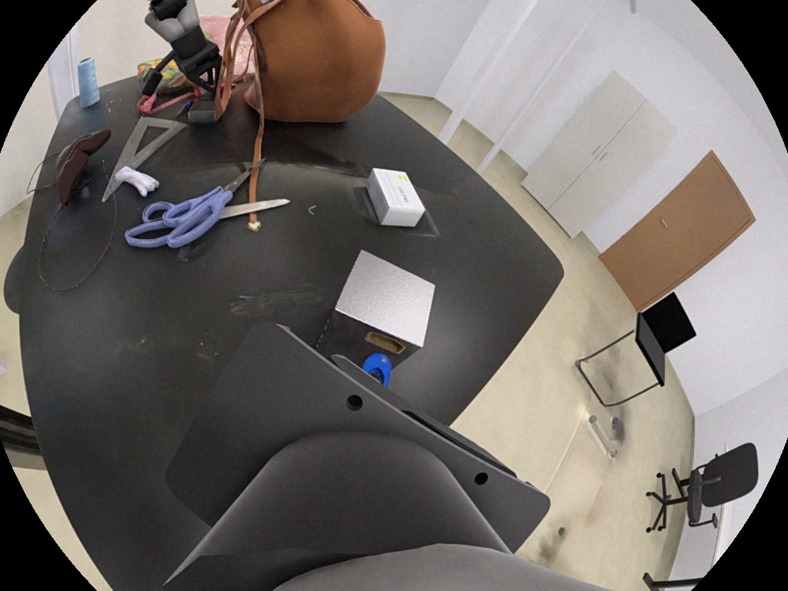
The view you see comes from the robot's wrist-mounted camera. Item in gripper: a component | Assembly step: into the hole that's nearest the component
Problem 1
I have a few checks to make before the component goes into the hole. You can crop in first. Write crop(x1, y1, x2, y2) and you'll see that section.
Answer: crop(340, 300, 440, 400)
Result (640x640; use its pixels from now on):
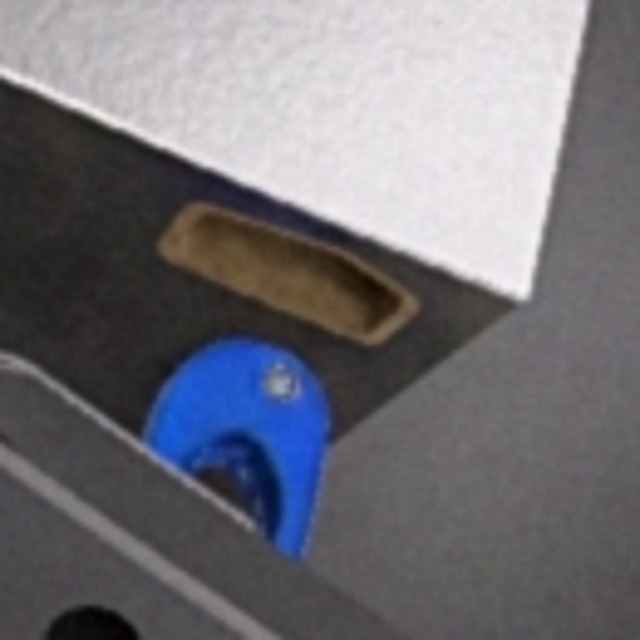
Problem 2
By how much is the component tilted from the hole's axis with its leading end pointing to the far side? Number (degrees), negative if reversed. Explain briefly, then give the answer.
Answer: Leading end at (264, 358)
10 mm back along its center line: (238, 439)
If it were straight, that would be at (239, 442)
The difference has a component of 2.4 px to the near side
At about 3.71 px/mm, that's 2.4 / 3.71 = 0.6 mm
Its back end leans asin(0.6 / 10) = 3° that way, so its leading end points to the far side
Final answer: 3
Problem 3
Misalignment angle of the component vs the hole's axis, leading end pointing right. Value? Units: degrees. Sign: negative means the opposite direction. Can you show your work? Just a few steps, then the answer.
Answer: Leading end at (264, 358)
10 mm back along its center line: (238, 439)
If it were straight, that would be at (239, 442)
The difference has a component of 1.1 px left
At about 9.87 px/mm, that's 1.1 / 9.87 = 0.1 mm
Its back end leans asin(0.1 / 10) = 1° that way, so its leading end points right
Final answer: 1
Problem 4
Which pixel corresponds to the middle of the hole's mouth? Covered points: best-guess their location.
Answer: (292, 272)
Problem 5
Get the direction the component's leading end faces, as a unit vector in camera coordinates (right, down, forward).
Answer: [0.23, -0.72, 0.66]
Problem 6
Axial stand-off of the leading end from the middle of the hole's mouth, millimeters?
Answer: 10.6 mm
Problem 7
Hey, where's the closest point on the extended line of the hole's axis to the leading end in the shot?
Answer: (266, 359)
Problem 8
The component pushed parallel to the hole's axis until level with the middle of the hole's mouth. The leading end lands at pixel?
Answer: (289, 271)
